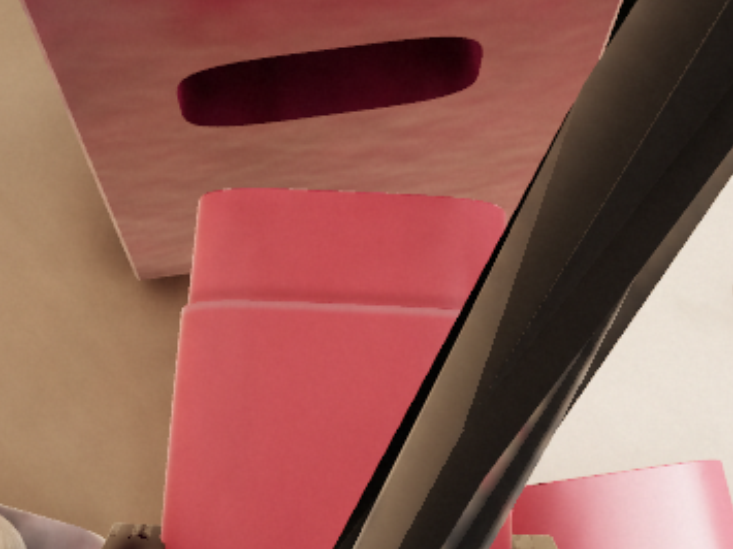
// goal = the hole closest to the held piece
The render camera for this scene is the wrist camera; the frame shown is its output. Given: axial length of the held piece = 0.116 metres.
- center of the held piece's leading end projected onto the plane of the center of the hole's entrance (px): (331, 83)
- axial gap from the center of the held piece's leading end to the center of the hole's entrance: 19.7 mm
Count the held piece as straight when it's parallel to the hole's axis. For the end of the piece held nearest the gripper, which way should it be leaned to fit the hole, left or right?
right
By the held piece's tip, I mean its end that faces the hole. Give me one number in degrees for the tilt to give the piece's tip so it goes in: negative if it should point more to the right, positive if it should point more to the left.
+11.2°
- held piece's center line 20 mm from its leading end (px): (344, 367)
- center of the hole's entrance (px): (331, 83)
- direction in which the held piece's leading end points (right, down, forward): [0.04, -0.88, 0.47]
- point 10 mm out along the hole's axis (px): (341, 149)
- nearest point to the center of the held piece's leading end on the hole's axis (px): (352, 216)
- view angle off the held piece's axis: 70.6°
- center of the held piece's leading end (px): (352, 216)
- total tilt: 11.2°
